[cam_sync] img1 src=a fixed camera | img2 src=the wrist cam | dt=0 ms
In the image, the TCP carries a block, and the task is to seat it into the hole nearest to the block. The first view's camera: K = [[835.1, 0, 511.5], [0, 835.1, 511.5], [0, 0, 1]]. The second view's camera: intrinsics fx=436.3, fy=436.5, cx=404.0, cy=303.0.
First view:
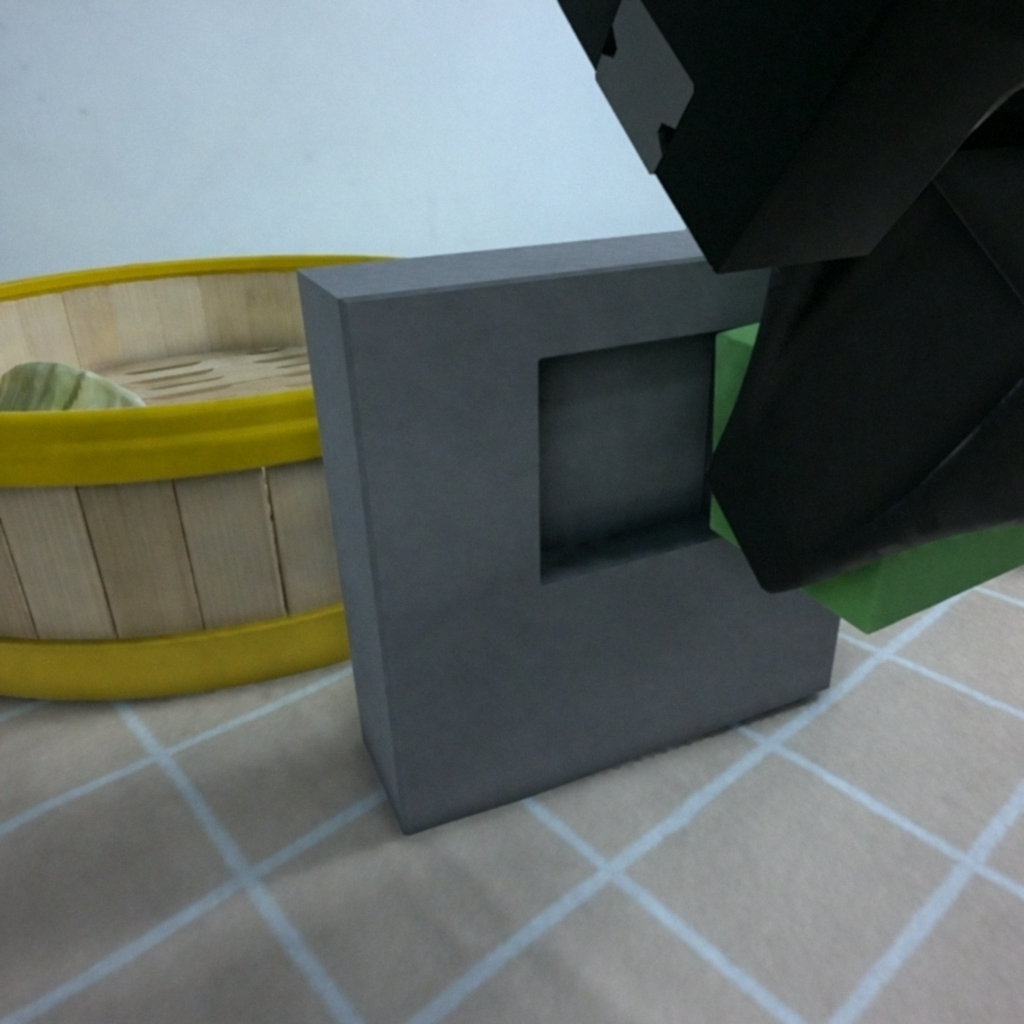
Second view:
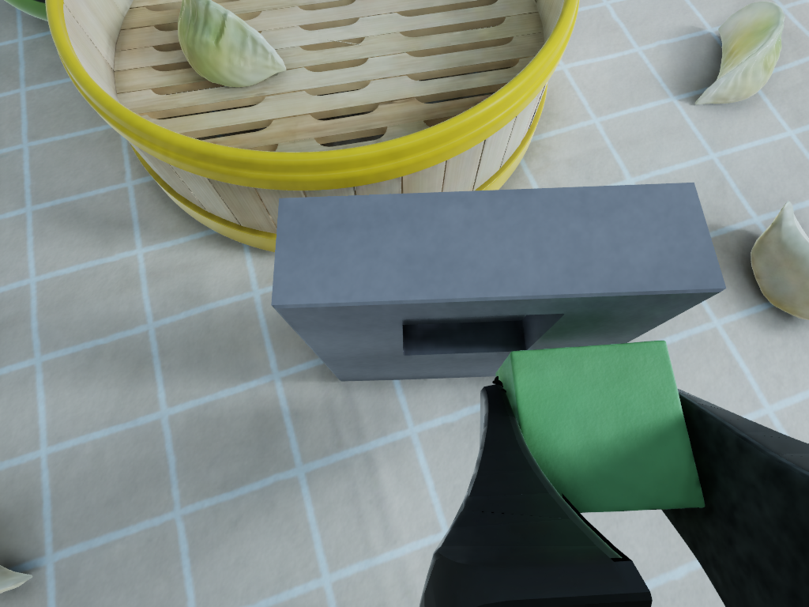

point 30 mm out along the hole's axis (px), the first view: x=767, y=529
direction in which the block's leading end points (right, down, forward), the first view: [-0.43, -0.41, 0.80]
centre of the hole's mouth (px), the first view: x=646, y=456
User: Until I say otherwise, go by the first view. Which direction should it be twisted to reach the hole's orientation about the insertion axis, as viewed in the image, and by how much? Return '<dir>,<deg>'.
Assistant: clockwise,5.3
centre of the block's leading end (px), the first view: x=796, y=409
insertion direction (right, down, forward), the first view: [-0.41, -0.38, 0.83]
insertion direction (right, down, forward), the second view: [-0.03, -0.94, 0.34]
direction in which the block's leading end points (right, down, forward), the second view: [-0.05, -0.95, 0.30]
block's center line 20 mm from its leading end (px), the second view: x=581, y=438
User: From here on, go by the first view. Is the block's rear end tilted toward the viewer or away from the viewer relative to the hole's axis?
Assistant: away
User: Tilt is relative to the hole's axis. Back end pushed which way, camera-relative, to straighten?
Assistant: Toward the camera.
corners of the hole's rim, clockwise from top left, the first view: x=535, y=358, x=753, y=324, x=734, y=534, x=540, y=586
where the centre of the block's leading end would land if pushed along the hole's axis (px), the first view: x=763, y=396
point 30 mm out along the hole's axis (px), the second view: x=482, y=449
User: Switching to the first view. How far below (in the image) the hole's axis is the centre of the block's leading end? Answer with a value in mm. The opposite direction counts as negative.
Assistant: -17
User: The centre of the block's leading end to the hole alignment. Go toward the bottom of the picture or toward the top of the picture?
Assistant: down
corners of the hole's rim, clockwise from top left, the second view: x=400, y=319, x=565, y=313, x=526, y=351, x=403, y=355
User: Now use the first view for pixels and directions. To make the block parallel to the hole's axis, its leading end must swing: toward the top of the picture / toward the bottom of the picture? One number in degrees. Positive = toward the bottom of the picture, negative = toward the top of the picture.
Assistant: 1.4
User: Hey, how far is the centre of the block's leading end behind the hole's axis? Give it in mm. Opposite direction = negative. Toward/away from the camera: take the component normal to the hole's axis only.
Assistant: 17
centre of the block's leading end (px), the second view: x=568, y=358
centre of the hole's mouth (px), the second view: x=472, y=337
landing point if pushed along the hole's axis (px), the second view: x=563, y=327
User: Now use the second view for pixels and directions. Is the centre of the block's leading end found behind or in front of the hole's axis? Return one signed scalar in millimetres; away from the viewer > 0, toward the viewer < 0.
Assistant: -1
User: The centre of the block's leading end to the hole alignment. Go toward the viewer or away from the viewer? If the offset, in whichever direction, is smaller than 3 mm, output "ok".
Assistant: ok
